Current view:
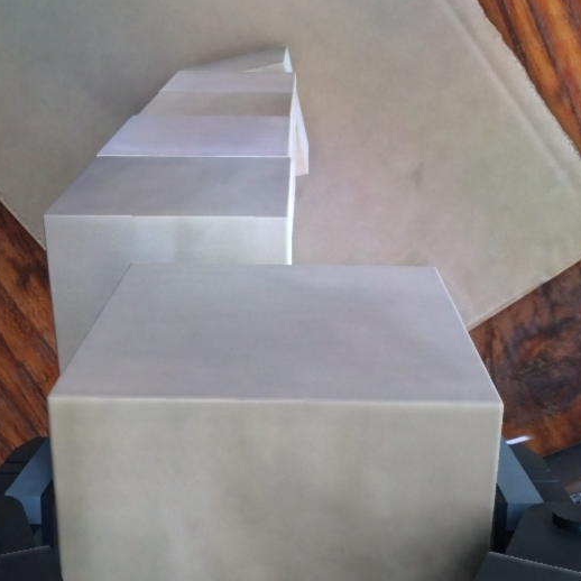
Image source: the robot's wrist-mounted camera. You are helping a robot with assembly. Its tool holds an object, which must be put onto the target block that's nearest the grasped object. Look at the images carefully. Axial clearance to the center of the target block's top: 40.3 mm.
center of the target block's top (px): [170, 330]
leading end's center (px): [281, 403]
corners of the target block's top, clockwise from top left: [39, 213], [289, 215], [289, 436], [63, 433]
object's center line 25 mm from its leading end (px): [278, 468]
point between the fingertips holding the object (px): [278, 469]
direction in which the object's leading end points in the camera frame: [0.01, -0.30, 0.95]
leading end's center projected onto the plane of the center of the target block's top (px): [287, 320]
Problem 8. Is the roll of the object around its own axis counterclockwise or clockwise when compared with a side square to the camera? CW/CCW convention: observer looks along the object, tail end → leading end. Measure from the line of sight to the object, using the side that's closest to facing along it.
counterclockwise
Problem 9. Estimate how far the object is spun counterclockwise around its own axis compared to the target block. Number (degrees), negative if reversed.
-0.6
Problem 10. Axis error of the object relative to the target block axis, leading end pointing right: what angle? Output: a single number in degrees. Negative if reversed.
-0.1
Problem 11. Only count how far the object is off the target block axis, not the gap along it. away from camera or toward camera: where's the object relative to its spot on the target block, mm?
toward camera, 9.3 mm
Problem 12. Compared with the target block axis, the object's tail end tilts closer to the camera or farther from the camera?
closer
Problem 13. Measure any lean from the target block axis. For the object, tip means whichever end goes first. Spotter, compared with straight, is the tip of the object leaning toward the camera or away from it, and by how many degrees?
Away from the camera, 3.6°
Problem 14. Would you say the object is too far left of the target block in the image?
No
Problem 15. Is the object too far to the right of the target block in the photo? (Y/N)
Y
